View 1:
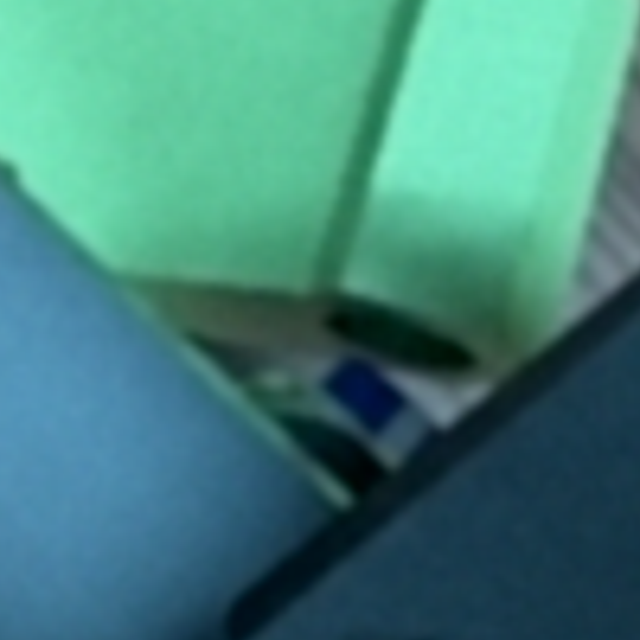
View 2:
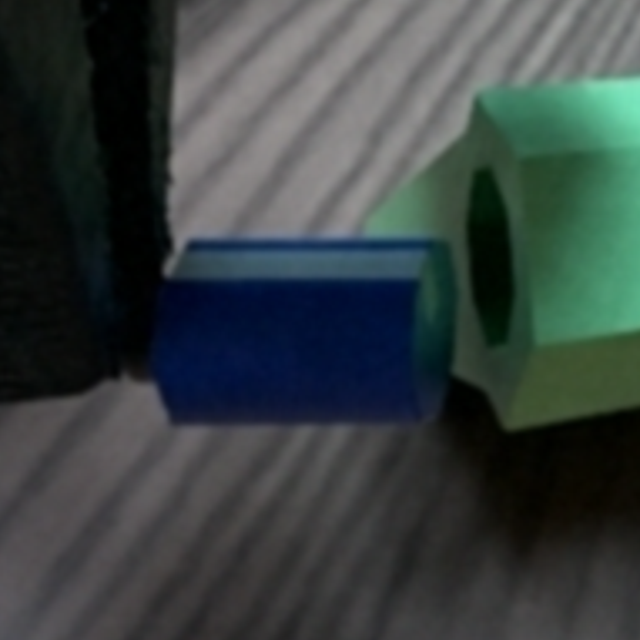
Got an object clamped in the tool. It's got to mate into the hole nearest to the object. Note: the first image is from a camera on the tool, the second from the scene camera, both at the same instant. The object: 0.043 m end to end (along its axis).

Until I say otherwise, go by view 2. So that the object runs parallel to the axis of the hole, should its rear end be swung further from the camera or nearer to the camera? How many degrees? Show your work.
If it were straight, the object would be seen about 79° from end-on
It's seen about 104° from end-on
Its rear end leans 104 - 79 = 25° further from the camera, so its leading end points nearer to the camera
Final answer: nearer, 25°
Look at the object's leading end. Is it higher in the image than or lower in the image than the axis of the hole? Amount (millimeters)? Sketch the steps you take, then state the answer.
Leading end at (436, 327), hole at (488, 256)
Gap along the axis ≈ 5.4 mm
Pushed straight in, it lands at (492, 319)
Its miss has a component of 62.6 px toward the bottom of the picture
Scale that way ≈ 10.32 px/mm
Offset = 62.6 / 10.32 = 6.1 mm
Final answer: lower, 6.1 mm
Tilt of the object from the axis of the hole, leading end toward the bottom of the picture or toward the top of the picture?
down
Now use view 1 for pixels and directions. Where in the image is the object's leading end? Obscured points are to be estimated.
(404, 403)
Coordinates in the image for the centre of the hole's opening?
(401, 342)
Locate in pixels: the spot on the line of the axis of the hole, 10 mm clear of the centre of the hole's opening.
(377, 427)
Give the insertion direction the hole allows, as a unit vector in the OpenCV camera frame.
[0.26, -0.94, 0.24]
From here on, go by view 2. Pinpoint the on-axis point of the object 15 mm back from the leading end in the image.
(277, 328)
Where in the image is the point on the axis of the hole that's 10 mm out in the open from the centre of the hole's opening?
(383, 270)
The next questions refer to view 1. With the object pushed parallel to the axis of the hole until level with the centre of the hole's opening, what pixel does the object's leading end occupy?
(416, 359)
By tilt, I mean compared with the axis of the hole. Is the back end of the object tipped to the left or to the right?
left
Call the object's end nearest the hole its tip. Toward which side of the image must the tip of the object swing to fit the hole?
Left
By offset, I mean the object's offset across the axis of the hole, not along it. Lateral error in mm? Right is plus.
2.2 mm
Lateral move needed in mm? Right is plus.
-2.2 mm
